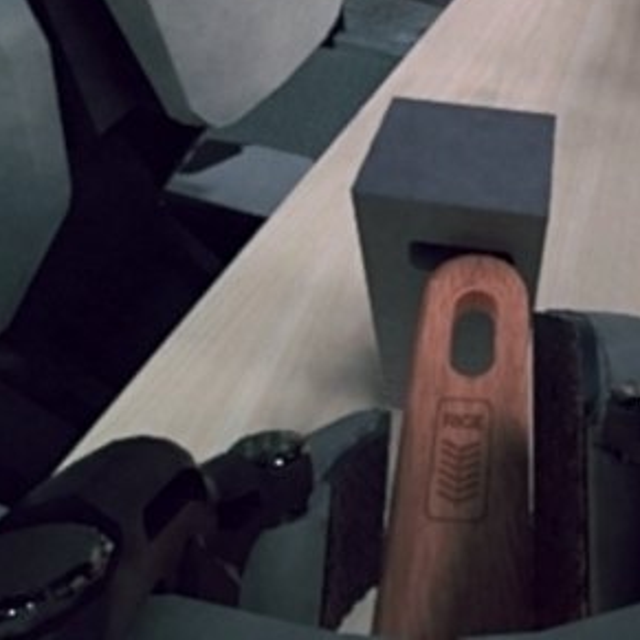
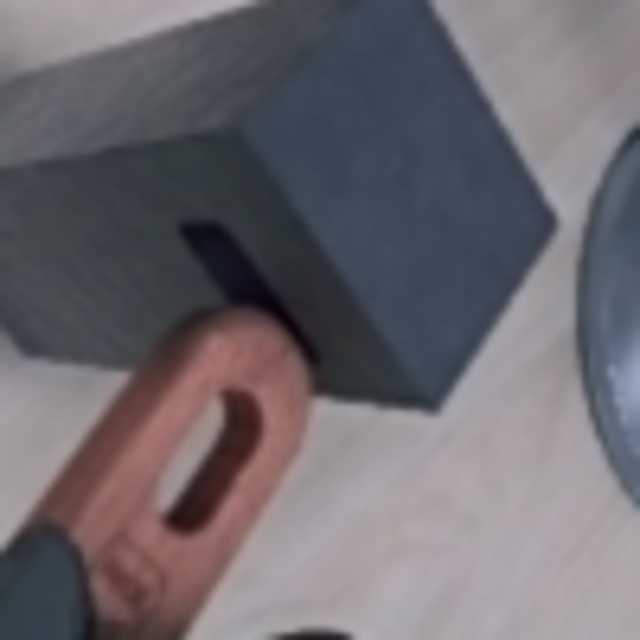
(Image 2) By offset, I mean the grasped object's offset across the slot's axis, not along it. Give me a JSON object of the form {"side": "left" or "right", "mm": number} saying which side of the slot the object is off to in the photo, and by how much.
{"side": "right", "mm": 5.7}
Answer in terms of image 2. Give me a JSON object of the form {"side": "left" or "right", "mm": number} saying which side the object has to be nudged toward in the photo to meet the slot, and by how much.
{"side": "left", "mm": 5.7}
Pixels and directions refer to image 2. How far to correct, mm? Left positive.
5.7 mm
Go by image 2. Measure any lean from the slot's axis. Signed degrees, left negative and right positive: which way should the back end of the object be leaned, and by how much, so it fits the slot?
-4°
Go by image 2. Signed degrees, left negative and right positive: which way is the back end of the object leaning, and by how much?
+4°
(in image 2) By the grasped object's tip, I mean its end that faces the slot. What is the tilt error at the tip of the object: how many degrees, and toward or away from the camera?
4° toward the camera
